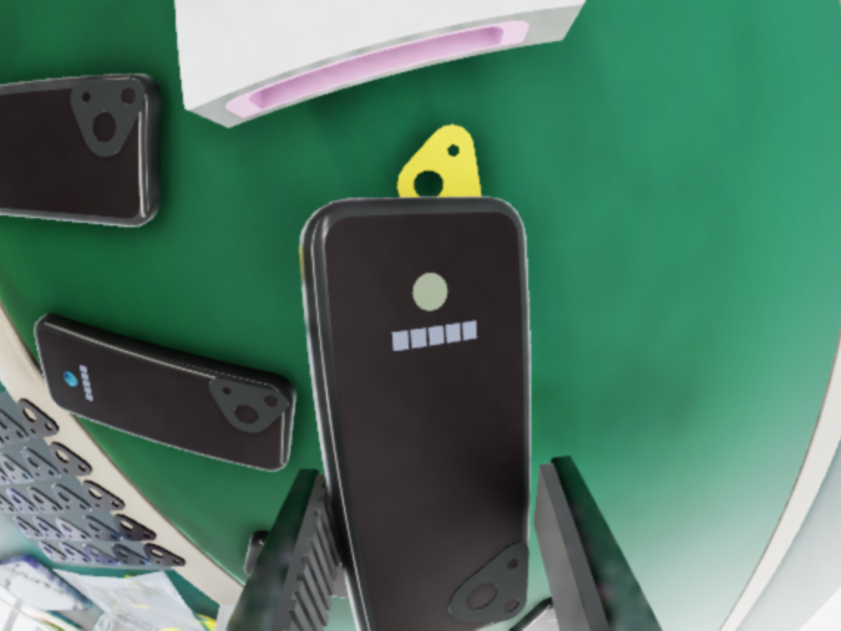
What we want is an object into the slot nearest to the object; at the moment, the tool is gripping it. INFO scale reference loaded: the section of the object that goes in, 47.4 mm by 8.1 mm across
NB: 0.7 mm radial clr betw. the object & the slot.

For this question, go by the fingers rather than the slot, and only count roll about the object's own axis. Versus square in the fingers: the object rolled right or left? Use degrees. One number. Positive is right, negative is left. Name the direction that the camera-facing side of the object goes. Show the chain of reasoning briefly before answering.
Across its leading end, its midline runs from [319, 200] to [502, 197]
Square in the fingers, that would run from [320, 205] to [517, 192]
So it's rolled about 25° right
Answer: 25
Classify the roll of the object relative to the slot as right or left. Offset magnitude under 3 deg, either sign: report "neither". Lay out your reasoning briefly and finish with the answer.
Across its leading end, its midline runs from [319, 200] to [502, 197]
Matched to the slot, that would run from [321, 205] to [518, 191]
So it's rolled about 27° right
Answer: Right
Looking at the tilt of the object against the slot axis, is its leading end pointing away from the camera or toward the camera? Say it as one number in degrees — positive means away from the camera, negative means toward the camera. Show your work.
If it were straight, the object would be seen about 85° from end-on
It's seen about 84° from end-on
Its back end leans 85 - 84 = 1° toward the camera, so its leading end points away from the camera
Answer: 1
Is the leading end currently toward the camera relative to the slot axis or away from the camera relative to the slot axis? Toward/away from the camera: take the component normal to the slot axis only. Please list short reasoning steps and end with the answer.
Leading end at [418, 197], slot at [373, 63]
Gap along the axis ≈ 25.6 mm
Pushed straight in, it lands at [388, 79]
Its miss has a component of 18.7 px away from the camera
Scale that way ≈ 1.85 px/mm
Offset = 18.7 / 1.85 = 10.1 mm
Answer: Away
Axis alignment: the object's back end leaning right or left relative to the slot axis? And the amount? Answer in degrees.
Left, 10 deg
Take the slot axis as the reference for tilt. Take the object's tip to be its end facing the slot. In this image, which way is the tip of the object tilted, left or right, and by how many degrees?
Right, 10 degrees
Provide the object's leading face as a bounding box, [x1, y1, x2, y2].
[315, 194, 512, 203]
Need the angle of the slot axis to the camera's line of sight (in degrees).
67 deg
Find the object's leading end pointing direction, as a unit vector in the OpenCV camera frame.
[-0.06, -1.00, -0.07]
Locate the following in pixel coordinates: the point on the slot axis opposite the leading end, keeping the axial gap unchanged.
[406, 195]
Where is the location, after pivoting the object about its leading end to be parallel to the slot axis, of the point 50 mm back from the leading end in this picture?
[475, 429]
